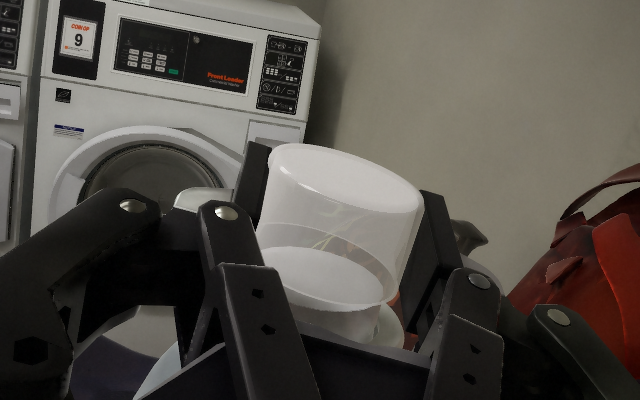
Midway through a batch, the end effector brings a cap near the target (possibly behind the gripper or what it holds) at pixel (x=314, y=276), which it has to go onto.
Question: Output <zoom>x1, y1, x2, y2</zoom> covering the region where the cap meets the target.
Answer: <zoom>170, 120, 450, 400</zoom>
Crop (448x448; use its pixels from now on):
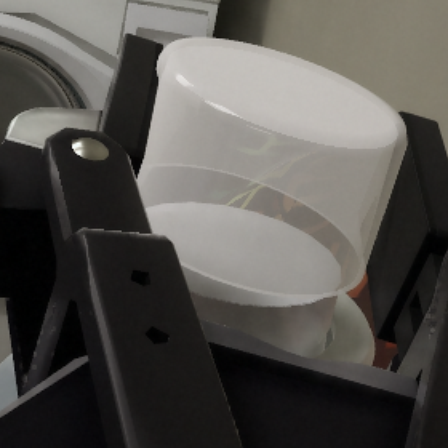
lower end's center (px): (239, 226)
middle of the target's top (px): (231, 249)
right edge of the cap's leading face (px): (366, 267)
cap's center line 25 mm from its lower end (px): (284, 93)
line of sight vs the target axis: 65.7°
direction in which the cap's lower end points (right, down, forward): [-0.30, 0.90, 0.32]
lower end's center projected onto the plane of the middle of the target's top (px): (231, 259)
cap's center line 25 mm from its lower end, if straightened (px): (269, 89)
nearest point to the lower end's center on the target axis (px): (238, 216)
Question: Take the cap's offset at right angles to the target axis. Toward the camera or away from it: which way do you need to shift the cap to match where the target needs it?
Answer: Away
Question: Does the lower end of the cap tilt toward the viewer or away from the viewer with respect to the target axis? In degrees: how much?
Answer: away, 0.3°
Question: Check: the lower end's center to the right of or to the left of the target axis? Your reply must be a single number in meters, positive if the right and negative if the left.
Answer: 0.000
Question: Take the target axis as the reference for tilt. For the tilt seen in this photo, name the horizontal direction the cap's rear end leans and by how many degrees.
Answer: Right, 5.9°
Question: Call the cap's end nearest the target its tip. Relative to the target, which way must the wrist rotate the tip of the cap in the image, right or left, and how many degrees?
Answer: Right, 5.9 degrees
